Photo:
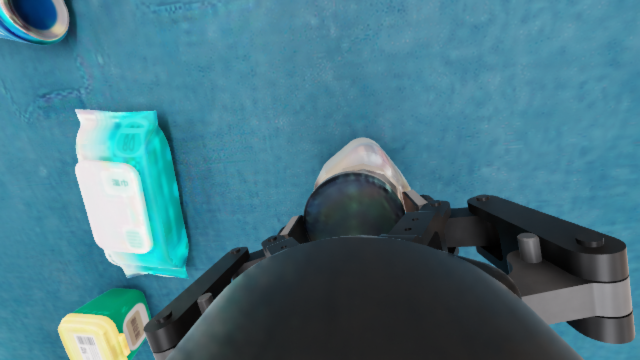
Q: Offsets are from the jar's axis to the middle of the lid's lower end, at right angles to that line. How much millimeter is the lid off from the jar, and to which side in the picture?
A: 6.6 mm to the left
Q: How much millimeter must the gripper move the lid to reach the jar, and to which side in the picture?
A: 6.6 mm to the right
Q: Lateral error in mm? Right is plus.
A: -6.6 mm
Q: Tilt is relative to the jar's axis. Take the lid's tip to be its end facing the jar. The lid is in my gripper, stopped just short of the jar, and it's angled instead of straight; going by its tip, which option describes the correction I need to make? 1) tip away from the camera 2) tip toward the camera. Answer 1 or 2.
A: 2
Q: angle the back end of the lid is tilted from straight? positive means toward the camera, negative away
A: +6°
